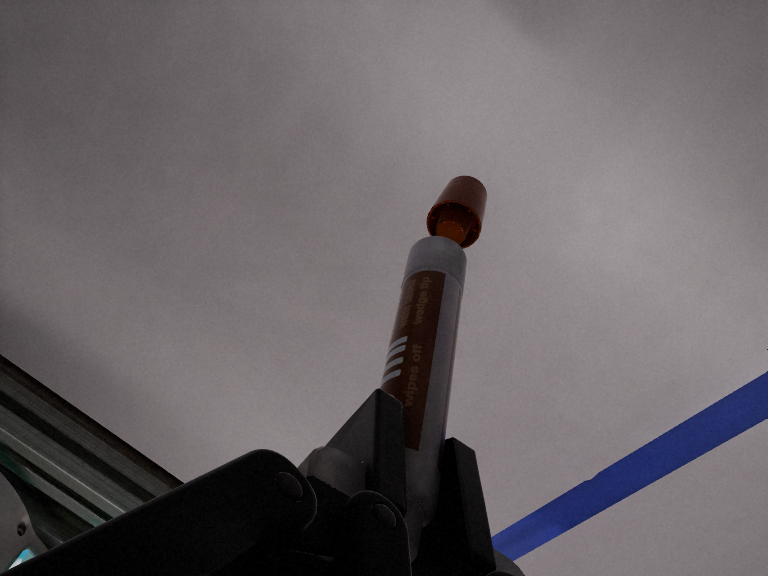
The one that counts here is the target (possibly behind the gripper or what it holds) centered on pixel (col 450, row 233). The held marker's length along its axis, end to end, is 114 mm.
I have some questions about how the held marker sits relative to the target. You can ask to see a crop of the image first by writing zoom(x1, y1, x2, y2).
zoom(320, 160, 510, 350)
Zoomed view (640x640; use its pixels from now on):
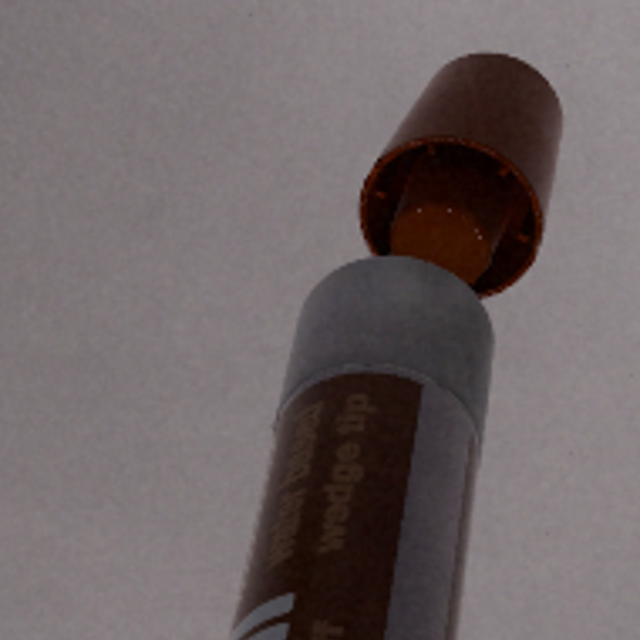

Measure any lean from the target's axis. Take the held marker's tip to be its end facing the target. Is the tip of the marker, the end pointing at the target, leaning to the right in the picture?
No

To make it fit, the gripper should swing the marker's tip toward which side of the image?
Right

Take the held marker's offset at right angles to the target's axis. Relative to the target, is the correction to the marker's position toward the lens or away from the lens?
Away from the lens

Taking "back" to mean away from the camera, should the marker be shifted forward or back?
back

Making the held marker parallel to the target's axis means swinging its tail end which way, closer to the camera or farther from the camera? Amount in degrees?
Closer, 1°

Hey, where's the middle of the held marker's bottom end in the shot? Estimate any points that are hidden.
(395, 337)

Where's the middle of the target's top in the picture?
(439, 247)

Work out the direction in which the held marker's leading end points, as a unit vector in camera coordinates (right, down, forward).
[0.15, -0.60, 0.79]

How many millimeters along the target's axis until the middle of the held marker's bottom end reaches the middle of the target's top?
21.6 mm

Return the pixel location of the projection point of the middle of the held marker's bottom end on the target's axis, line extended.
(392, 364)

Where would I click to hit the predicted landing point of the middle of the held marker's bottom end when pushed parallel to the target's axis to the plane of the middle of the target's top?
(442, 221)

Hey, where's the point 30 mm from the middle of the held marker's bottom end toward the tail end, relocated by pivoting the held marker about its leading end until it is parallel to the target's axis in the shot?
(317, 529)
